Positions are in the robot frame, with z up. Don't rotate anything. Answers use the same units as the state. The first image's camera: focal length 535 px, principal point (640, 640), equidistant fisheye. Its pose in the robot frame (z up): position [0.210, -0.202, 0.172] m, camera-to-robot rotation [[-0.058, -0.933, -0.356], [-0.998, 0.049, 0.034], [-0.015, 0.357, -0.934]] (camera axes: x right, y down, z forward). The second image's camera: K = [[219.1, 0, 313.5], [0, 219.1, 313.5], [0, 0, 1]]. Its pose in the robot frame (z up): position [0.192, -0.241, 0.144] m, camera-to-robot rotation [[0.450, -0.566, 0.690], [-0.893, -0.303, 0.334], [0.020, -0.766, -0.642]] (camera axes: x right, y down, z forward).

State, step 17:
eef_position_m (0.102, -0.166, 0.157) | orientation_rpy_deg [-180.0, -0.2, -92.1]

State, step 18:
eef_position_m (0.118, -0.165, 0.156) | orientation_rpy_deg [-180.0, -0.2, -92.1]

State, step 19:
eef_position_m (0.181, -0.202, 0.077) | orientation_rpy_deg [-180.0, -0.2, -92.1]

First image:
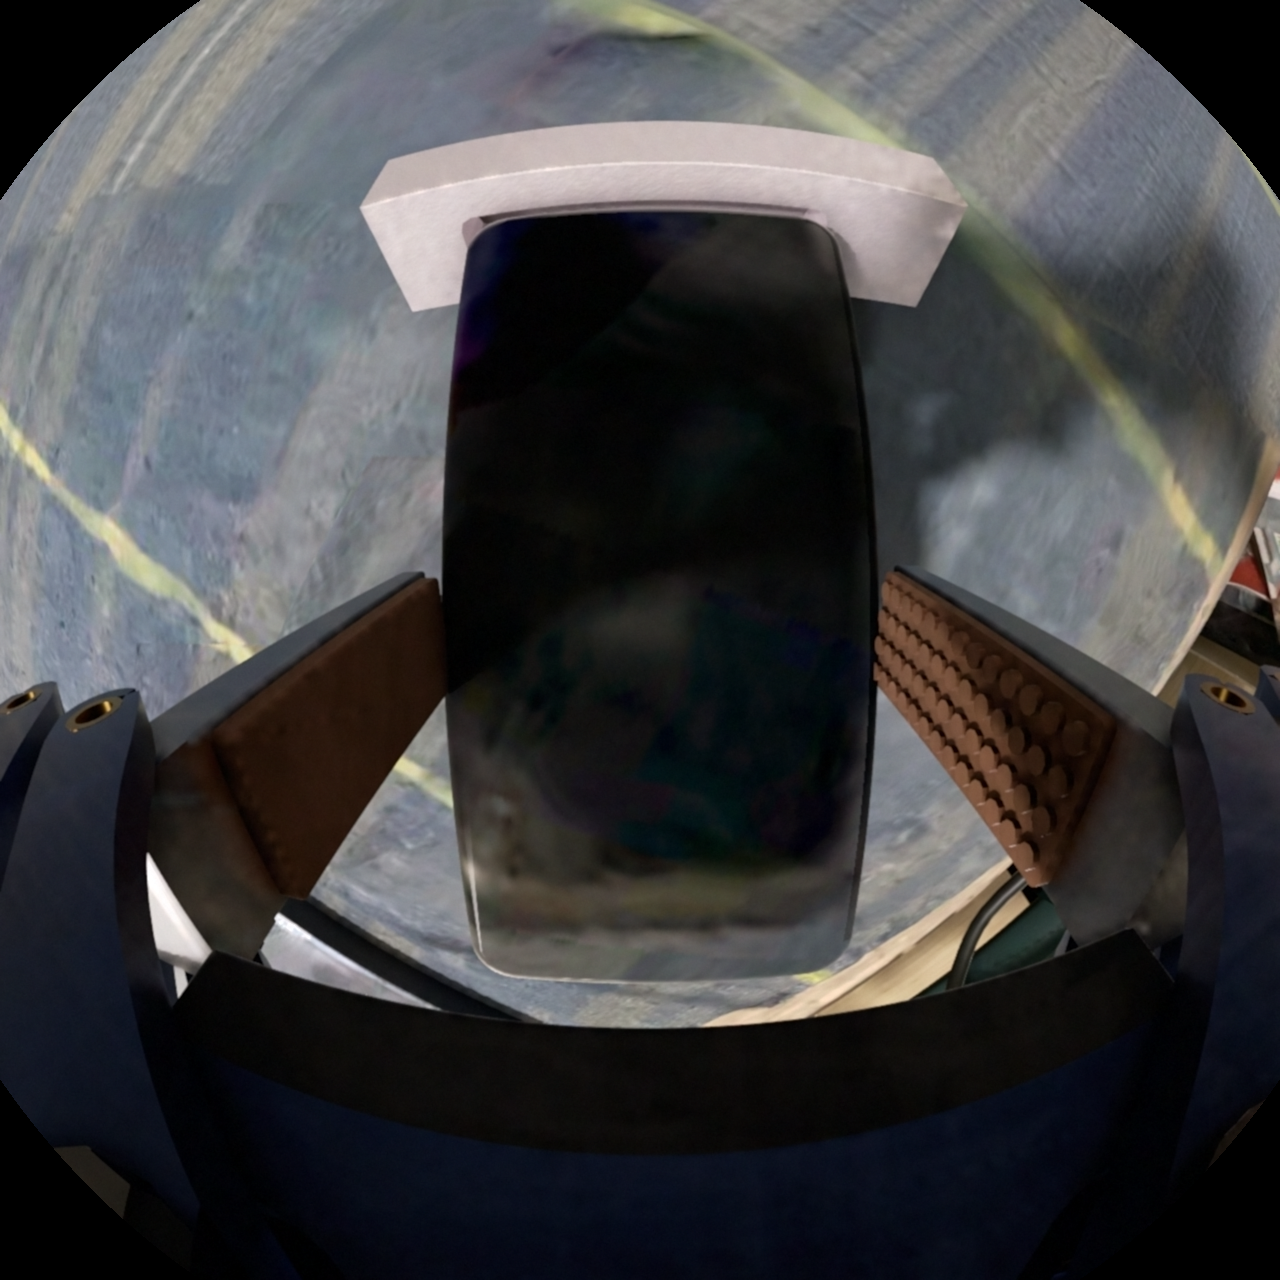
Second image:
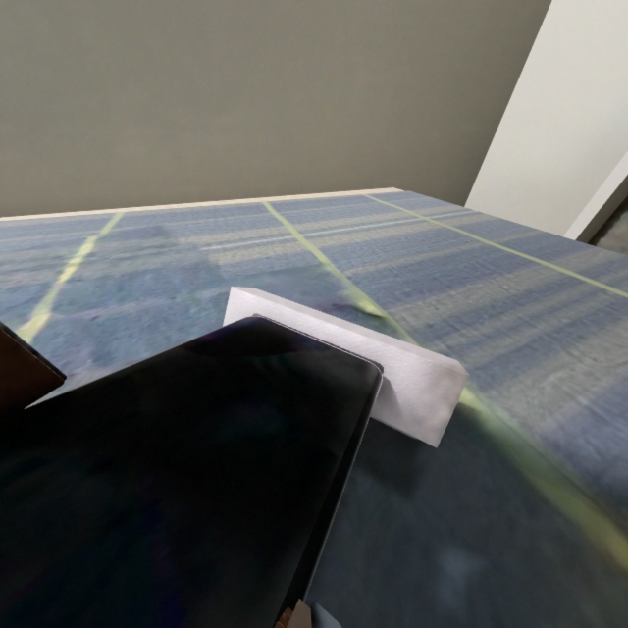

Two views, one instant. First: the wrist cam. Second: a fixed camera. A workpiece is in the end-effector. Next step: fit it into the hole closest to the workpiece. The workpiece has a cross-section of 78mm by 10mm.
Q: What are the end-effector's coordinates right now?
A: (0.181, -0.202, 0.077)

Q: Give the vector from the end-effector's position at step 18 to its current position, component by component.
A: (0.063, -0.037, -0.079)
